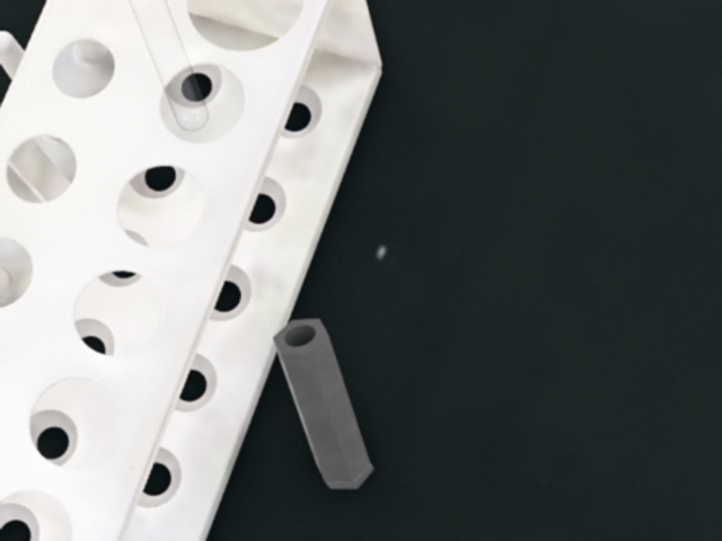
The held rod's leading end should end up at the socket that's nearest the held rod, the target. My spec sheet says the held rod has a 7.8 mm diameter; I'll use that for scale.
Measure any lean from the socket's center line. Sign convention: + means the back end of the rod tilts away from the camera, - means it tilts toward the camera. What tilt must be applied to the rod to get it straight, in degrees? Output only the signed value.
+6
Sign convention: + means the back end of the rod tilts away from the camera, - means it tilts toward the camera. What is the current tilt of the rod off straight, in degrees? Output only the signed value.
-6
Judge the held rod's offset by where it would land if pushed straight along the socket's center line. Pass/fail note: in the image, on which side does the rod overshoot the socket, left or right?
Left
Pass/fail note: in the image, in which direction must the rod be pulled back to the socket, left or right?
Right
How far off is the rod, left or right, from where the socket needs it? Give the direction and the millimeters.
7.4 mm left
